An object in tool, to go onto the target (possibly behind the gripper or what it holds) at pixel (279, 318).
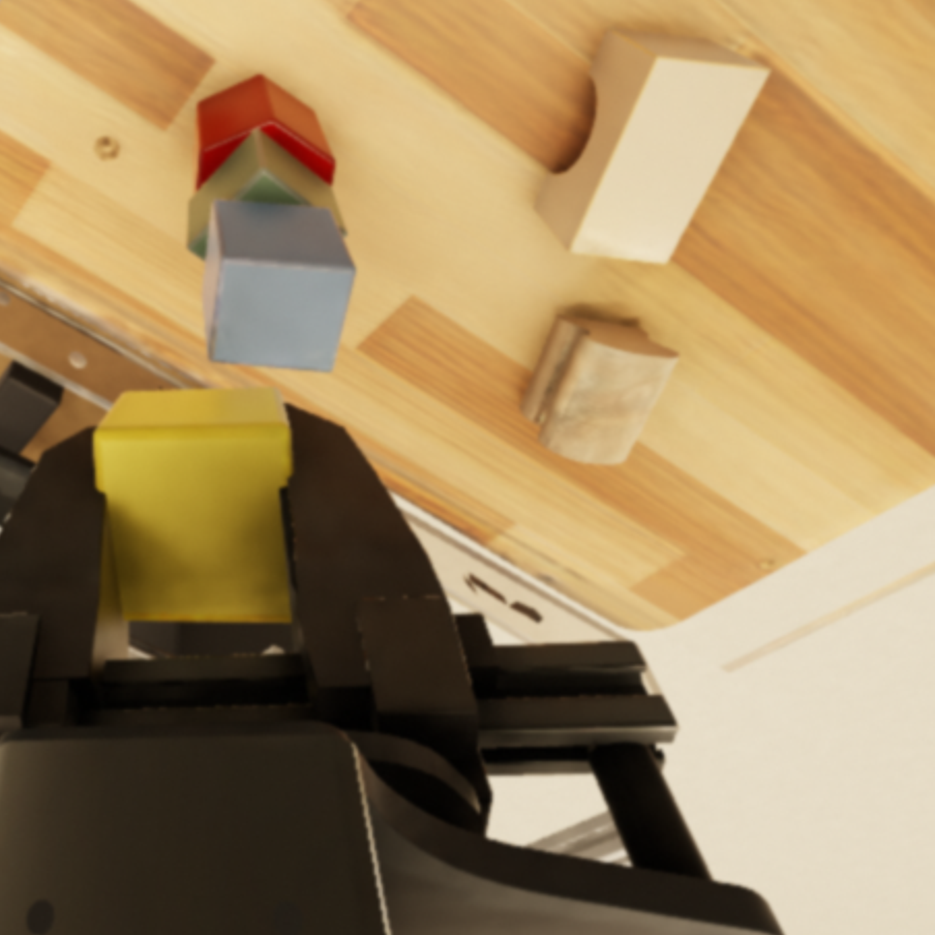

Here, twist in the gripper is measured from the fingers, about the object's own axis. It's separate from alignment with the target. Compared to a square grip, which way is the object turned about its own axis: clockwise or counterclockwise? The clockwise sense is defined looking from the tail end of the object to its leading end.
Clockwise

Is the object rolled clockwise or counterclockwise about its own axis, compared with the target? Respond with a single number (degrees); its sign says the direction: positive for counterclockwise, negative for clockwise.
10

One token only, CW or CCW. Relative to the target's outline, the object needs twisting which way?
CW

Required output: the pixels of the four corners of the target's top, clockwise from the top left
[220, 257], [358, 268], [333, 375], [206, 364]

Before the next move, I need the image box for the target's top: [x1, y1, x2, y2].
[206, 257, 358, 375]

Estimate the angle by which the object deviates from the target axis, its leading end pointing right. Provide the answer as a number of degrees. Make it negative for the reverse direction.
1

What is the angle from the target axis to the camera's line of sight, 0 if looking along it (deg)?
35 degrees

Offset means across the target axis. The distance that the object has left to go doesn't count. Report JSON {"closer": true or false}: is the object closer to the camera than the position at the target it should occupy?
{"closer": false}

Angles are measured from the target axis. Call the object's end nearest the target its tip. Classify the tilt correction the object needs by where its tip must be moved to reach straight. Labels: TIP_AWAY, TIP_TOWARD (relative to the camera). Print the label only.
TIP_TOWARD

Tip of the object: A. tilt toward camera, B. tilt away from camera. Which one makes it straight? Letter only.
A

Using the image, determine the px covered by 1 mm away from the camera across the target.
3.7

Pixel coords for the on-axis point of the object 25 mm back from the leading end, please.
[193, 516]

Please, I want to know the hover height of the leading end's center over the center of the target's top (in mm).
42 mm

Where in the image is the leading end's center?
[204, 467]
